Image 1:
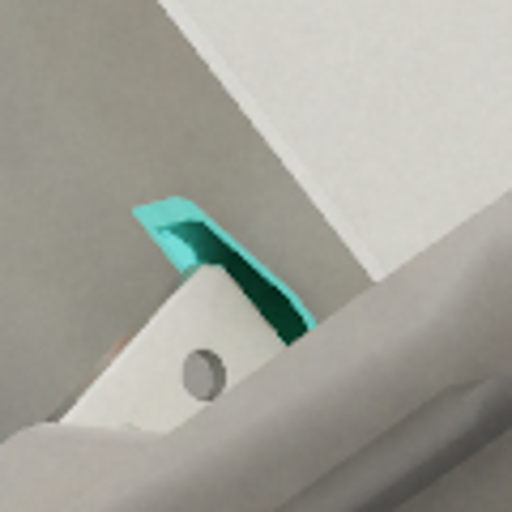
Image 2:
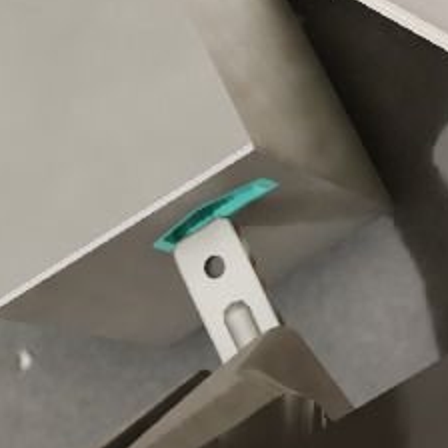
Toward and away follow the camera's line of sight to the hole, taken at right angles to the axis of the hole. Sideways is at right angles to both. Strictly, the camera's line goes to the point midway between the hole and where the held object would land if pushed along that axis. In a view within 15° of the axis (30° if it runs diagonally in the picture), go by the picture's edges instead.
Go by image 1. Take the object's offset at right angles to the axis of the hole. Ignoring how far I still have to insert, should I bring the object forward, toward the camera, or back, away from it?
I should bring it back.

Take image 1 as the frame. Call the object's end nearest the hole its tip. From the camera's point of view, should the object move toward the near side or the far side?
Toward the far side.
